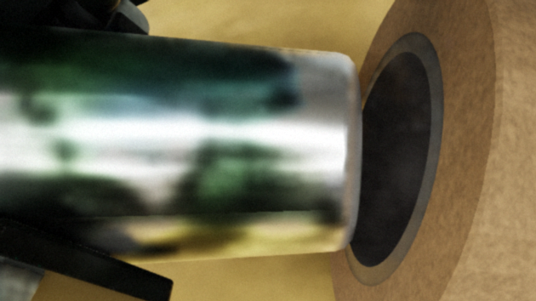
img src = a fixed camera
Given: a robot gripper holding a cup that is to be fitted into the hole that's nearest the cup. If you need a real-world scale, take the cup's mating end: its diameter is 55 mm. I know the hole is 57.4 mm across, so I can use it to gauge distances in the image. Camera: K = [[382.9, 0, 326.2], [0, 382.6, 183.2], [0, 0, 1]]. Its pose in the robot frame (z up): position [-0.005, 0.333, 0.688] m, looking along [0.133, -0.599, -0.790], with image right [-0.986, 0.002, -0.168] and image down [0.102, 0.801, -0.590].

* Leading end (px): (352, 154)
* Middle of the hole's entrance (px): (377, 160)
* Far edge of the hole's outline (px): (350, 155)
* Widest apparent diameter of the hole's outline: 217 px
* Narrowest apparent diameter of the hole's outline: 75 px
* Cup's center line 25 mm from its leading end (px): (259, 152)
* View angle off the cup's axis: 84°
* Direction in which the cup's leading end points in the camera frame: [1.00, 0.01, 0.03]
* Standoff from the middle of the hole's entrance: 7.2 mm
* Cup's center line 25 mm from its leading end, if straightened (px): (259, 136)
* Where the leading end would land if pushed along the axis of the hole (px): (377, 158)
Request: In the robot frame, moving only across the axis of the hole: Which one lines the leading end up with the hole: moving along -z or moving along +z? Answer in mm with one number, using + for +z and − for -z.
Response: 0.0
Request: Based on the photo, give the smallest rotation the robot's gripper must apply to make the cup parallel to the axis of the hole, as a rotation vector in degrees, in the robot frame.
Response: [0, -14, 0]
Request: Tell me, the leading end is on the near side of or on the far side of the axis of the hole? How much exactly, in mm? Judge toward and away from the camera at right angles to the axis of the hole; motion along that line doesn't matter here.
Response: 0.3 mm to the far side
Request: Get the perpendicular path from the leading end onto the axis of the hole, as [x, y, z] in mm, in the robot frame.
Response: [0.0, 0.4, 0.0]
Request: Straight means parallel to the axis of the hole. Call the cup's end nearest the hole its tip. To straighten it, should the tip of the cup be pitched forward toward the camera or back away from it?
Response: The tip should be pitched back away from the camera.
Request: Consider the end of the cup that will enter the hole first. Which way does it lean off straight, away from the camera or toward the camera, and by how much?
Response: Toward the camera, 10°
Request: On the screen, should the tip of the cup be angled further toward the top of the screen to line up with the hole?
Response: No
